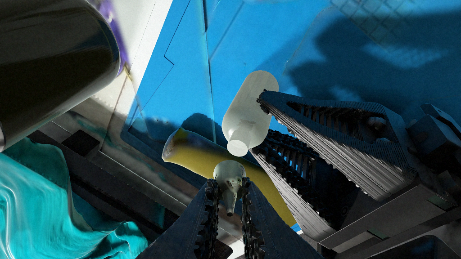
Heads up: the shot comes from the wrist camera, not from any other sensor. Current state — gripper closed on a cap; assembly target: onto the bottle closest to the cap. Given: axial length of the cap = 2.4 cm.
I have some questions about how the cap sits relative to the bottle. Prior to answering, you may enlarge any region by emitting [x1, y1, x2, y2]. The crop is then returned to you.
[170, 130, 280, 240]
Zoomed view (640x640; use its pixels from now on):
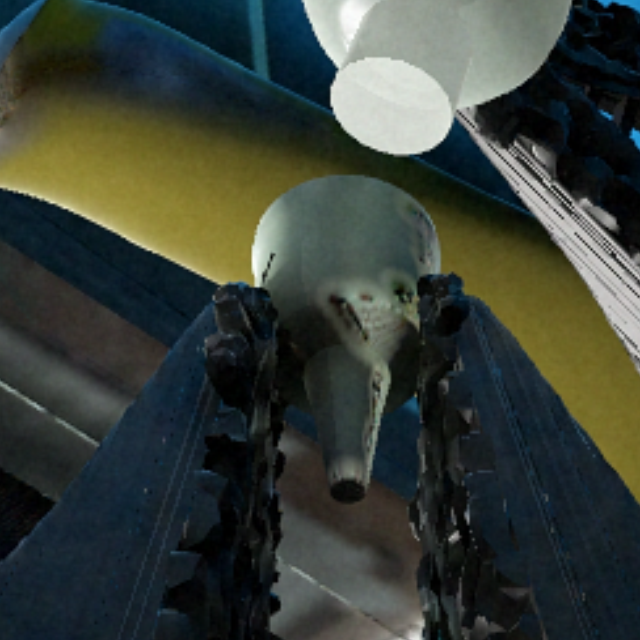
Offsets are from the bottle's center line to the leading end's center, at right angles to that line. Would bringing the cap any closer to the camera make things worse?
No
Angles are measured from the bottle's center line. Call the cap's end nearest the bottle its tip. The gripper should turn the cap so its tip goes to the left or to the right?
So the tip goes to the right.
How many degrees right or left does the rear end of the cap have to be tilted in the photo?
13° left.
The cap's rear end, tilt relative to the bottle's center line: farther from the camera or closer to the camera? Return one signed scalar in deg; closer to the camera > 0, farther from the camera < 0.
11
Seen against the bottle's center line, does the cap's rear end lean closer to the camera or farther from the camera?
Closer
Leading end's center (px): [346, 249]
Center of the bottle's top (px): [390, 107]
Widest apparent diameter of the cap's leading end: 186 px
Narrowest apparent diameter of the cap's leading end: 146 px
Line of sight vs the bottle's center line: 43°
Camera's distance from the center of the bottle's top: 11.5 cm
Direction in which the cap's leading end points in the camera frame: [0.00, -0.48, 0.88]
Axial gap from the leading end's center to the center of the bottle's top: 1.41 cm
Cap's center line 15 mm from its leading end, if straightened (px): [288, 400]
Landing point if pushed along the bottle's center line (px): [390, 135]
